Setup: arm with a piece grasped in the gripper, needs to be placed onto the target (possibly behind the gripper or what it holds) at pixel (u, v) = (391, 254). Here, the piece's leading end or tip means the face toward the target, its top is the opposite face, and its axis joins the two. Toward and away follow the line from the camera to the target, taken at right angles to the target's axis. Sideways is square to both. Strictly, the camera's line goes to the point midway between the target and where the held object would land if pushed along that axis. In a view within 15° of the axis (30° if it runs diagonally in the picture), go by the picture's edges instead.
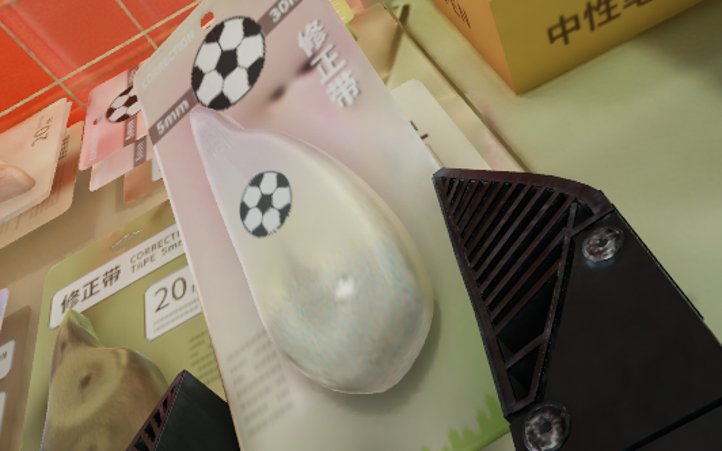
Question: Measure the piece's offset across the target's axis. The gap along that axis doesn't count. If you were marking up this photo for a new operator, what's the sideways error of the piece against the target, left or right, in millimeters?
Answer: Left, 14 mm

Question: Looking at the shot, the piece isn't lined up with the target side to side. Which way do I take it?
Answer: Right

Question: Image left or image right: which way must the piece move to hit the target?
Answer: Image right

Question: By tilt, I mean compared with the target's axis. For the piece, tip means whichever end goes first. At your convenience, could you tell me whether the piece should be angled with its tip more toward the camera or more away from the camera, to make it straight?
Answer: Toward

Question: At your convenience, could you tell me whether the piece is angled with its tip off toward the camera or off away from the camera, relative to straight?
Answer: Away

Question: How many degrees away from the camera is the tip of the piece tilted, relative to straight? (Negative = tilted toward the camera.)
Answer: 15°

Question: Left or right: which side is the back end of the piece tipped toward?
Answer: Left
